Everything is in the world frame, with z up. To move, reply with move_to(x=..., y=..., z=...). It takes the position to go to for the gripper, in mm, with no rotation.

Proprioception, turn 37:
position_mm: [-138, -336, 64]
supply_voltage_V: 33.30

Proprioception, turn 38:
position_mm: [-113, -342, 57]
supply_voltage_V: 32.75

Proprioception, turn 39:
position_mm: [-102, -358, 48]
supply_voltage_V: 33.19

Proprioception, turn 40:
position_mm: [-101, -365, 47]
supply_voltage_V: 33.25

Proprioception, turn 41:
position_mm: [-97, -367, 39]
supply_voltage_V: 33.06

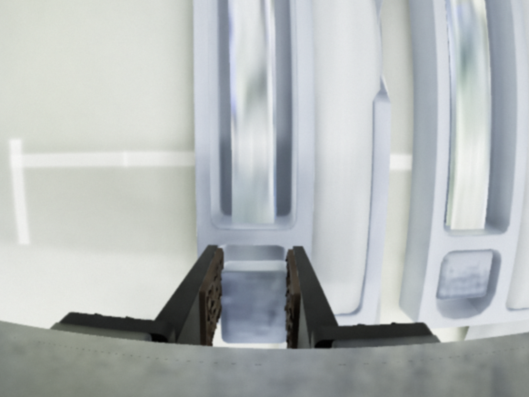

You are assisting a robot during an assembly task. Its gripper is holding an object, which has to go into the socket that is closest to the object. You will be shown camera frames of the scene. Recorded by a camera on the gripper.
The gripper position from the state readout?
[-97, -367, 39]
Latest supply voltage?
33.06 V
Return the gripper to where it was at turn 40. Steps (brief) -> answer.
Now at [-97, -367, 39]
Move by [-4, 2, 8]
x: -97 - 4 = -101
y: -367 + 2 = -365
z: 39 + 8 = 47
Final answer: move_to(x=-101, y=-365, z=47)
